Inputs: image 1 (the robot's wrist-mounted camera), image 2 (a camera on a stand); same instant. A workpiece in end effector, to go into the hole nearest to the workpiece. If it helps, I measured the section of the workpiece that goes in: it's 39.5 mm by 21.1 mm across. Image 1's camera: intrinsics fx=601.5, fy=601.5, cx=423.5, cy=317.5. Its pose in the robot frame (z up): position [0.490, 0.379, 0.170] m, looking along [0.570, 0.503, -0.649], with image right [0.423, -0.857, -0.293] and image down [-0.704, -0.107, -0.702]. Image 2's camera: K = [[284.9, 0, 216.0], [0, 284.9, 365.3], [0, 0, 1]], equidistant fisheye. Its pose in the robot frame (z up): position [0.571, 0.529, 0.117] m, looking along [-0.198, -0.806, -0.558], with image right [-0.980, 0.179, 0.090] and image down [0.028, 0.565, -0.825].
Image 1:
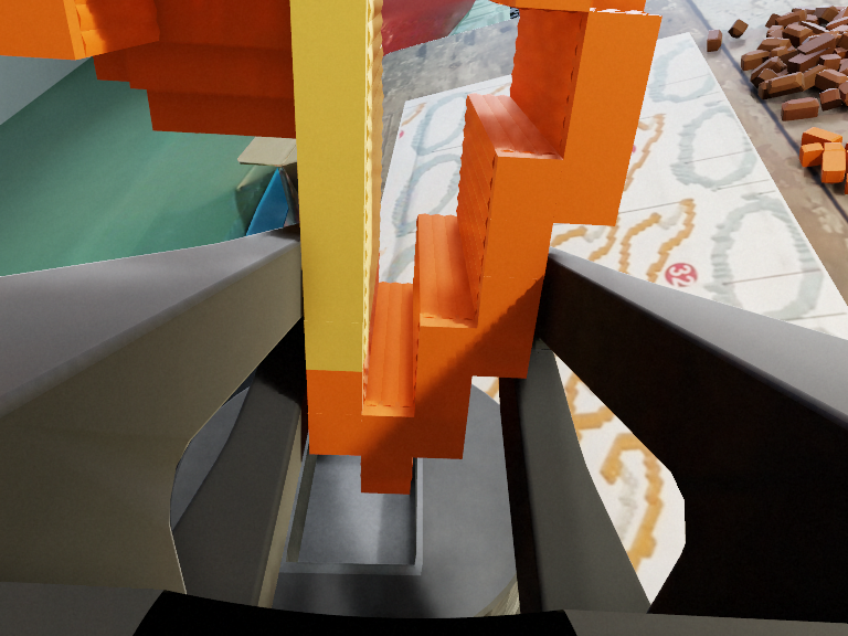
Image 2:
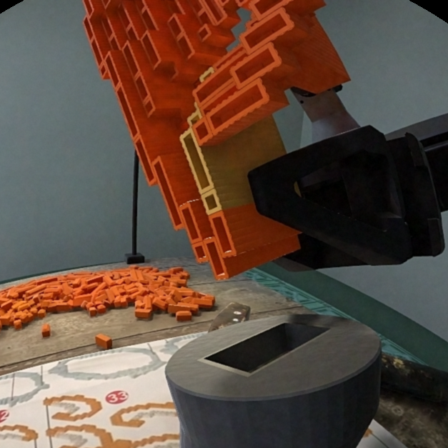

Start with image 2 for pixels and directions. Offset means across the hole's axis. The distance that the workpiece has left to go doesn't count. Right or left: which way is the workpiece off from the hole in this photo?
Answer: It's off to the right.
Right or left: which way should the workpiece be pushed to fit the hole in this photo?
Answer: It should be pushed to the left.
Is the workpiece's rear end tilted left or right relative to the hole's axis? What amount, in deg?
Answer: Left, 6°
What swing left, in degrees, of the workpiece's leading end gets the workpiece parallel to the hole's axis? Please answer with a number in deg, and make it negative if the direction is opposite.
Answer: +6
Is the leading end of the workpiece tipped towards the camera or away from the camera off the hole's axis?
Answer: Away
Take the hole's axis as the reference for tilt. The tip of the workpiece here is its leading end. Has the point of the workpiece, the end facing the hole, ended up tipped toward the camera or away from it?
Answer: Away from it
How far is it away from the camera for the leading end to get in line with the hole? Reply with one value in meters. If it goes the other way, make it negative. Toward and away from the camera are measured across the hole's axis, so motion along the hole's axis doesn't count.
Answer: -0.011
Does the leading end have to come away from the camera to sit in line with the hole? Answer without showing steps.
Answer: No
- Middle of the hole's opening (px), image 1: (360, 470)
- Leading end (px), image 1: (390, 408)
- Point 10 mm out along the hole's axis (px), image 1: (359, 437)
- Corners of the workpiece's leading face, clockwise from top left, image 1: (374, 345), (412, 347), (411, 495), (359, 494)
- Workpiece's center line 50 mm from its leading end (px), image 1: (402, 98)
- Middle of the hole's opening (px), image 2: (270, 342)
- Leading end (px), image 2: (262, 262)
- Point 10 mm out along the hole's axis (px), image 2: (266, 314)
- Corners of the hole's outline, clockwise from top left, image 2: (203, 358), (283, 322), (331, 328), (250, 373)
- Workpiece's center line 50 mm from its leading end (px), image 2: (219, 134)
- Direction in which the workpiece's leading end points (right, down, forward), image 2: [0.31, 0.85, 0.42]
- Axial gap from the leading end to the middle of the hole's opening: 0.027 m
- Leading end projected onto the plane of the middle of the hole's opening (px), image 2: (274, 332)
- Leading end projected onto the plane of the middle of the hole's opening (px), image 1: (388, 506)
